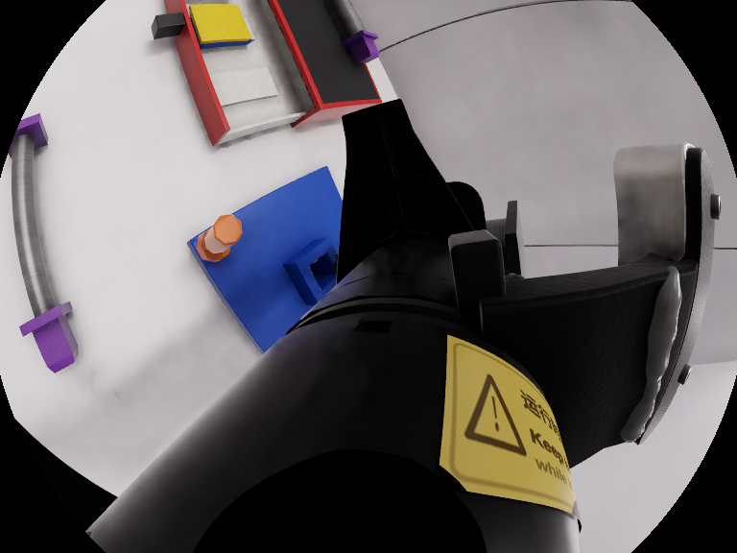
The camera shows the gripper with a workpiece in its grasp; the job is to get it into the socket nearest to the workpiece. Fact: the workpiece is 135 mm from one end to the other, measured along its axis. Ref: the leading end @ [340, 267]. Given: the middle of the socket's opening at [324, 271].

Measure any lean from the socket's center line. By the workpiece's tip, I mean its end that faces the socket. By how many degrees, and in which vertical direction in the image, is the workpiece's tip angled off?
2° down
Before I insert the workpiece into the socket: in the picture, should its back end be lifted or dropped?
Dropped
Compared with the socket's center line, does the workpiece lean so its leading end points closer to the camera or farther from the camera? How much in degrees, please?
1° closer
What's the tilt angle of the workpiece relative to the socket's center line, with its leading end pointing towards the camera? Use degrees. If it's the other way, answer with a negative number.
1
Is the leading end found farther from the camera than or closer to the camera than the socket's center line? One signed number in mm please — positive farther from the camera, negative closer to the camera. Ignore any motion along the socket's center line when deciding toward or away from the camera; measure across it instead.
11
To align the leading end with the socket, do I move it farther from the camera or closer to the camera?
Closer
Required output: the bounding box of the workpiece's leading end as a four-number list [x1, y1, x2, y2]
[329, 252, 350, 282]
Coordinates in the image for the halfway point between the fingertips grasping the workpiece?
[433, 256]
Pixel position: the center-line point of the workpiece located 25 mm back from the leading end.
[365, 265]
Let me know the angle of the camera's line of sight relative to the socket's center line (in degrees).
42
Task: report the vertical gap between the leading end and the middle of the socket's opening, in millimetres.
8
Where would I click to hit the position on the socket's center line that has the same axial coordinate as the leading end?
[331, 270]
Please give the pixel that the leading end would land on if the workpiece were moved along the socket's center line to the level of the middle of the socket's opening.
[334, 267]
